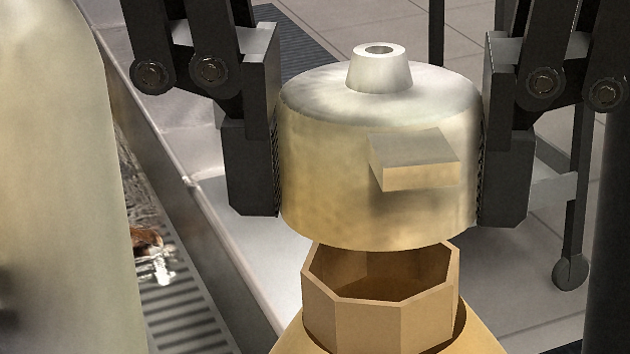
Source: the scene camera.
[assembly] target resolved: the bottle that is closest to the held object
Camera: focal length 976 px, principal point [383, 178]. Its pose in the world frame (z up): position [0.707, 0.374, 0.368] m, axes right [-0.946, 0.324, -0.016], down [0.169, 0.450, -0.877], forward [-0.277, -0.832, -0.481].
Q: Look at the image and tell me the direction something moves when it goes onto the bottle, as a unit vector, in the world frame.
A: [0.00, 0.00, -1.00]
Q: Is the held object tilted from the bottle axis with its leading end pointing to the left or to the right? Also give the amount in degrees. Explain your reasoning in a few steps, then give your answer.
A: Leading end at [379, 209]
30 mm back along its center line: [378, 53]
If it were straight, that would be at [376, 58]
The difference has a component of 2.5 px to the right
At about 5.8 px/mm, that's 2.5 / 5.8 = 0.4 mm
Its back end leans asin(0.4 / 30) = 1° that way, so its leading end points to the left
Final answer: 1° left
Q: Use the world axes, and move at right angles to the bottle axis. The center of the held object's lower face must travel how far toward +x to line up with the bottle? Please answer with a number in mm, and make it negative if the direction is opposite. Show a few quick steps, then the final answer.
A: Move to the right ≈ 0.1 mm, along [-0.95, 0.31, 0.00]
Move away from the viewer ≈ 1.9 mm, along [-0.31, -0.95, 0.00]
x: 0.1 × -0.95 + 1.9 × -0.31 = -0.7 mm
Final answer: -0.7
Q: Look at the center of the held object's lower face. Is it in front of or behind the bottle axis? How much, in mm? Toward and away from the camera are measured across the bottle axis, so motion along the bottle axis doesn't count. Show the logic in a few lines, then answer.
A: Leading end at [379, 209], bottle at [381, 259]
Gap along the axis ≈ 12.5 mm
Pushed straight on, it lands at [380, 265]
Its miss has a component of 5.5 px toward the viewer
Scale that way ≈ 2.88 px/mm
Offset = 5.5 / 2.88 = 1.9 mm
Final answer: 1.9 mm in front
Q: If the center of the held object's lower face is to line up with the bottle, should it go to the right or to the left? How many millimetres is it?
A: 0.1 mm right
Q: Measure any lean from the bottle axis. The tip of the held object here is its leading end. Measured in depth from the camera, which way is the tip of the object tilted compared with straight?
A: Toward the camera
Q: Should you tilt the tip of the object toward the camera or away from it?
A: away
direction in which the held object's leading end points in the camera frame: [0.00, 0.91, 0.40]
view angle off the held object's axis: 64°
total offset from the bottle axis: 1.9 mm
